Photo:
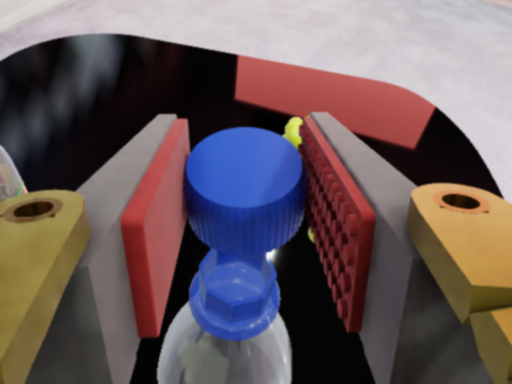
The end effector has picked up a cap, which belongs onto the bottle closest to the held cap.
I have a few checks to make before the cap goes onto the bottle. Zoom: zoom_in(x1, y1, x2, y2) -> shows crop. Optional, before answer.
zoom_in(150, 150, 370, 370)
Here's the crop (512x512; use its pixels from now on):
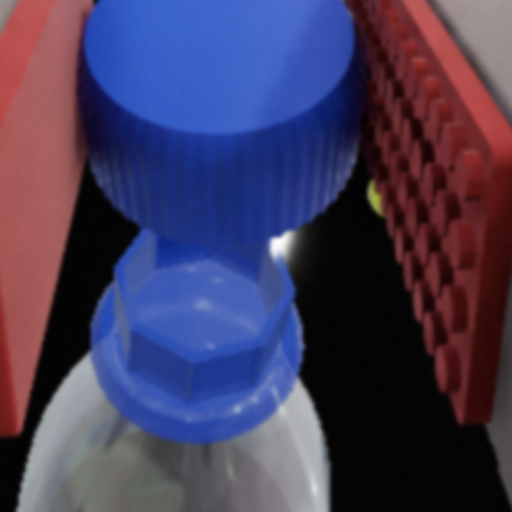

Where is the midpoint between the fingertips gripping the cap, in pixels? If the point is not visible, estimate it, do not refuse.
[219, 20]

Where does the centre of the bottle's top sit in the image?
[205, 278]

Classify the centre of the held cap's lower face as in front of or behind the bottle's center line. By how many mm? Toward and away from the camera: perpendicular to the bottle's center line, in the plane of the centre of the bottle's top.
0.2 mm in front

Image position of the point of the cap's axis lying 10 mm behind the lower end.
[220, 72]

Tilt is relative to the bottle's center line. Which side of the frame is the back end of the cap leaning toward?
Left

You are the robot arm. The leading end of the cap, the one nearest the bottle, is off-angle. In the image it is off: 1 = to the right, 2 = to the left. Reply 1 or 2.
1

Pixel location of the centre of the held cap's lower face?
[223, 134]

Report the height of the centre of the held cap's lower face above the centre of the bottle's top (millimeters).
31.2

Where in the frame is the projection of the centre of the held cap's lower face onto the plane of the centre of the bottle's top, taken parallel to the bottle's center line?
[204, 280]
